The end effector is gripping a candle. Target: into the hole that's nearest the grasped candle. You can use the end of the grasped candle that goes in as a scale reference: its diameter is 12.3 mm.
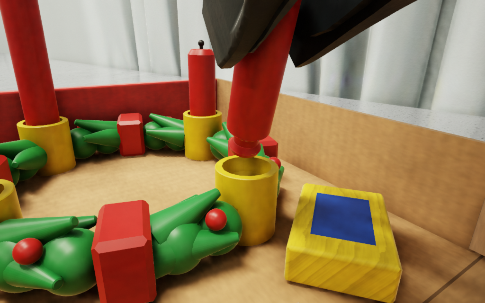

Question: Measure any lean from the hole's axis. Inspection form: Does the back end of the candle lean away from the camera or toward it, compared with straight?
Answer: The back end leans 18.4° toward the camera.
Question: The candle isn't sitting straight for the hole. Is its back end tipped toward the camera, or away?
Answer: Toward
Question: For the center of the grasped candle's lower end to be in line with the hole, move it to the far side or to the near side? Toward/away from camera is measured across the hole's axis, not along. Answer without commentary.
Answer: Near side
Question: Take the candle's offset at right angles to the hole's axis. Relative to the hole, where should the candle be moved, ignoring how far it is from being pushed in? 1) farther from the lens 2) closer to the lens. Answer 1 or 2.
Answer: 2
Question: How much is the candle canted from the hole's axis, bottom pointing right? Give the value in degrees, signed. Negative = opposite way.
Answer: -7.3
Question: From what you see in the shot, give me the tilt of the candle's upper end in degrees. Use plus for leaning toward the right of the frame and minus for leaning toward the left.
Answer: 7.3°
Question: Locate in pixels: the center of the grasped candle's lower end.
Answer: x=244, y=149
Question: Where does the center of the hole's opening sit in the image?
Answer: x=246, y=165
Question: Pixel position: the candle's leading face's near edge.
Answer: x=243, y=159
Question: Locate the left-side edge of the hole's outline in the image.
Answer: x=222, y=165
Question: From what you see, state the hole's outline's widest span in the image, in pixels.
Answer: 49 px
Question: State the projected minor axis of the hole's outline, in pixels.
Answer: 19 px
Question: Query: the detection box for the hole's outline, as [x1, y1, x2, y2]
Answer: [222, 156, 271, 175]
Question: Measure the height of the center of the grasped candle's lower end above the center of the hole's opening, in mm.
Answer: 5.3 mm
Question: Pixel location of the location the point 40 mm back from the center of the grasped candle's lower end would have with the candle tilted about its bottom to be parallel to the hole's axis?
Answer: x=246, y=37
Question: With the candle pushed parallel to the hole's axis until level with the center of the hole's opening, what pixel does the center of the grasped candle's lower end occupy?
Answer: x=244, y=161
